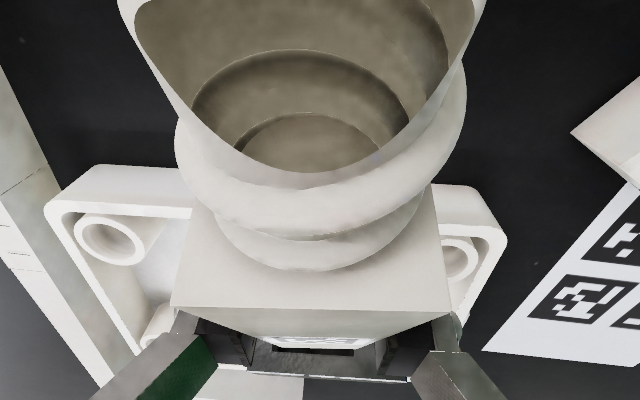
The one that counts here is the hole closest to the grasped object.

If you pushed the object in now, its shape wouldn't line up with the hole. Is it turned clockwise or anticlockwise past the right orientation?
It's turned anticlockwise past it.
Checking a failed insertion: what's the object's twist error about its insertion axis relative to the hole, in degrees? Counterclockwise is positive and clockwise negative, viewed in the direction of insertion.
2°
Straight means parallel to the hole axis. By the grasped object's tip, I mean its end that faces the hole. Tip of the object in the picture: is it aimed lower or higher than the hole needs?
higher
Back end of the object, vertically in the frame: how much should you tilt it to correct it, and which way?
4°, up
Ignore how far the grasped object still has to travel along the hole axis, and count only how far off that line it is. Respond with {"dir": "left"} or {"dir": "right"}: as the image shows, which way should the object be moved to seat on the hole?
{"dir": "left"}
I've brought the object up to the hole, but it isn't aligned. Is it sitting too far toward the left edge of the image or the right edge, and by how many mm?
The right edge, 2 mm
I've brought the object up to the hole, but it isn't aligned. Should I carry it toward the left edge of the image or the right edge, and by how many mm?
The left edge, 2 mm
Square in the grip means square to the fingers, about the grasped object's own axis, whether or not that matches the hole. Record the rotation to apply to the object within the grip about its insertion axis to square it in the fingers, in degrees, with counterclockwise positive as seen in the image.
-2°
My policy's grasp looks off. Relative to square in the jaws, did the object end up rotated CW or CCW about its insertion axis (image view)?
CCW
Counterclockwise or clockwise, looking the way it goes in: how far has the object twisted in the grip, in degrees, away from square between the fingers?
counterclockwise, 2 degrees
